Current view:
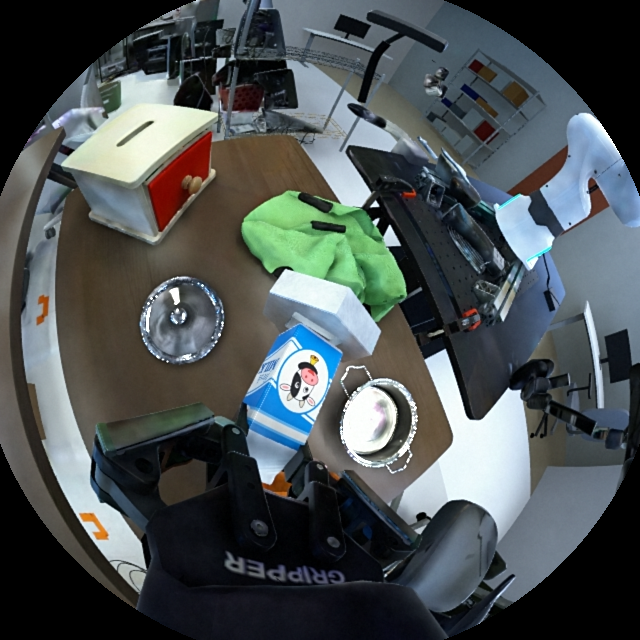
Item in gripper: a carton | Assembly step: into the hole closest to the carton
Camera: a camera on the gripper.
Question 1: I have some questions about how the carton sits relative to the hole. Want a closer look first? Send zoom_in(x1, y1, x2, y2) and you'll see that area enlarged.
zoom_in(170, 280, 410, 520)
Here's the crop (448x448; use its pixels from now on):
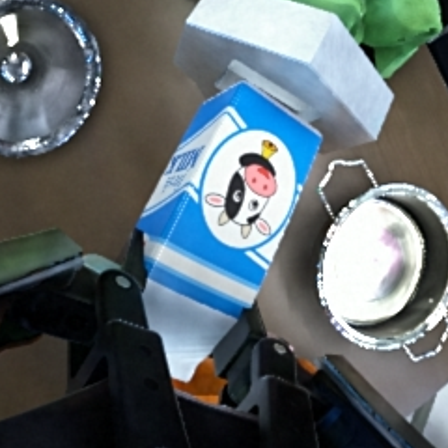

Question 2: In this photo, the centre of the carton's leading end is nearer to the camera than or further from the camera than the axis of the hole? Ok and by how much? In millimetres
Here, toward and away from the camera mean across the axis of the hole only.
Hard to tell from this view: probably between 6.0 mm nearer and 5.0 mm further. A closer look or another angle would help.

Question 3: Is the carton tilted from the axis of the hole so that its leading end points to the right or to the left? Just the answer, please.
Left

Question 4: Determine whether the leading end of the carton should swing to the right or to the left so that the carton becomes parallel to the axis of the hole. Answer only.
Right

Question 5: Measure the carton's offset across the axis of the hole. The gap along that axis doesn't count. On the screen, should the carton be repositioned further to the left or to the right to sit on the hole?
It should be repositioned further to the left.

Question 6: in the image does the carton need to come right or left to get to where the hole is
left

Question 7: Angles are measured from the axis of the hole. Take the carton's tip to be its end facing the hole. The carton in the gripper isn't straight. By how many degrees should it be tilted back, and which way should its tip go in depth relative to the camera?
8°, tip toward the camera

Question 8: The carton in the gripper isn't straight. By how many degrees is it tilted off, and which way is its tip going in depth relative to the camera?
8°, tip away from the camera

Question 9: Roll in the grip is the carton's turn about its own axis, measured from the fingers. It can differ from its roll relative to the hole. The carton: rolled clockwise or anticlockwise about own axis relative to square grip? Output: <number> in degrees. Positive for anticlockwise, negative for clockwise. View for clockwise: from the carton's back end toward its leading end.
-7

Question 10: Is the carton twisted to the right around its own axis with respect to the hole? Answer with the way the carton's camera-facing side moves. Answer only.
Yes

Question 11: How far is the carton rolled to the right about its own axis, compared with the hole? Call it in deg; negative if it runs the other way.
11

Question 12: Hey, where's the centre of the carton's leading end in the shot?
[261, 116]

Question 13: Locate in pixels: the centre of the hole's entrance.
[264, 99]

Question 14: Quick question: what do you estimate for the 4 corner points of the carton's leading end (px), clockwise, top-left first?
[204, 100], [245, 75], [325, 133], [273, 147]

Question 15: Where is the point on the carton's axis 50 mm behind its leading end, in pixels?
[207, 227]

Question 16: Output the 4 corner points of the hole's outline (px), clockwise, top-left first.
[233, 58], [325, 115], [289, 131], [213, 85]

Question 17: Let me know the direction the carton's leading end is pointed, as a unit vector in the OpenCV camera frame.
[0.38, -0.77, 0.52]

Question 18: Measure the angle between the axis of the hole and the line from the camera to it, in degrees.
70°

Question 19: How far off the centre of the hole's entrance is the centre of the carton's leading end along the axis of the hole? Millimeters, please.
7.4 mm

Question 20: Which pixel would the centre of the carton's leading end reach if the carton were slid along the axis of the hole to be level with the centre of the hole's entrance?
[269, 101]

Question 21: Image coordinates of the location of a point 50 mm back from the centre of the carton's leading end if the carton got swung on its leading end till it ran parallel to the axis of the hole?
[201, 226]
